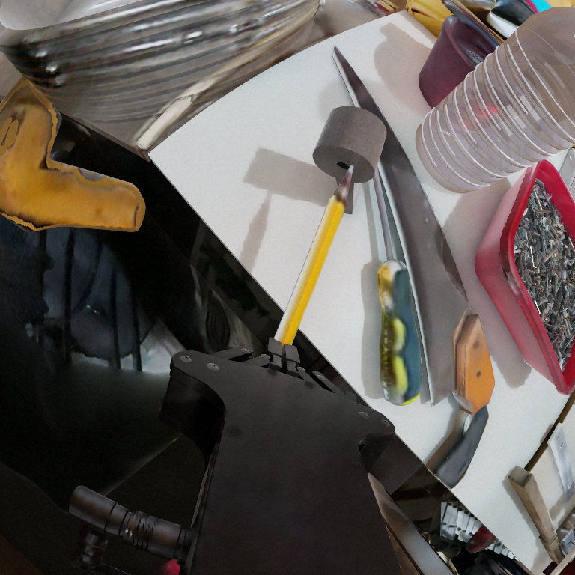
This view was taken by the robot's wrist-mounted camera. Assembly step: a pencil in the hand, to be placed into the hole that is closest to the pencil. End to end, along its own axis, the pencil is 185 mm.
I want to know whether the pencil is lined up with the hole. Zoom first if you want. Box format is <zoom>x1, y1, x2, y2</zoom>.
<zoom>310, 130, 410, 230</zoom>
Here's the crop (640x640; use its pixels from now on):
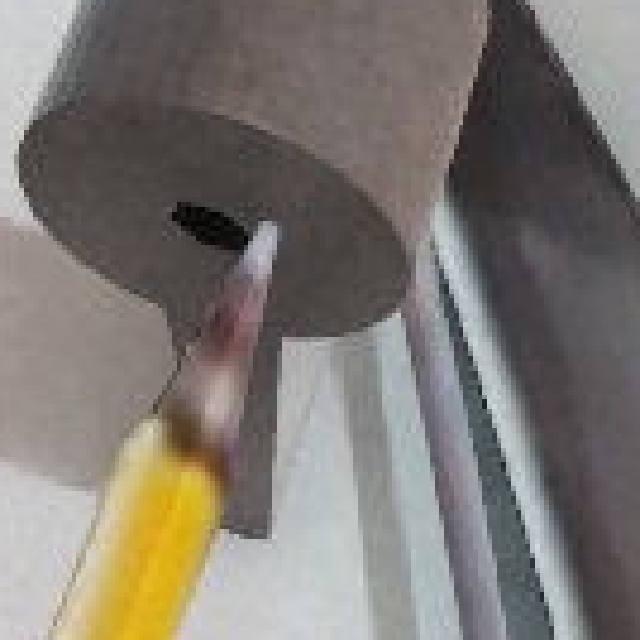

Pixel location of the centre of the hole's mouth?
(211, 228)

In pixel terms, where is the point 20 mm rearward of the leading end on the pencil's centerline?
(197, 414)

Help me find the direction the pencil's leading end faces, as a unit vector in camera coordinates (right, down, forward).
[0.37, -0.93, -0.03]

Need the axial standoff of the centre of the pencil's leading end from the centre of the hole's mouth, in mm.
0.8

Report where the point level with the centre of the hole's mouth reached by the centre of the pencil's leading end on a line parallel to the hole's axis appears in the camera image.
(272, 218)

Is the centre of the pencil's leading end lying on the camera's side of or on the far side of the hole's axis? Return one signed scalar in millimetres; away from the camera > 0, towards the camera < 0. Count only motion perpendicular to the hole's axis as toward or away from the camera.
-5.6

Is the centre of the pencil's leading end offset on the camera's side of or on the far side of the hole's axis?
Camera's side

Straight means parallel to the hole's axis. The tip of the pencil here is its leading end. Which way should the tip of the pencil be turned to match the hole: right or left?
Left

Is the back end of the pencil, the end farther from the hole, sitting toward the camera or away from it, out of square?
Away from it

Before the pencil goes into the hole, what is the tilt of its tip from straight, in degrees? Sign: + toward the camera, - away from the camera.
+6.4°

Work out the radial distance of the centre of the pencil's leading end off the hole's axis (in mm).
7.5
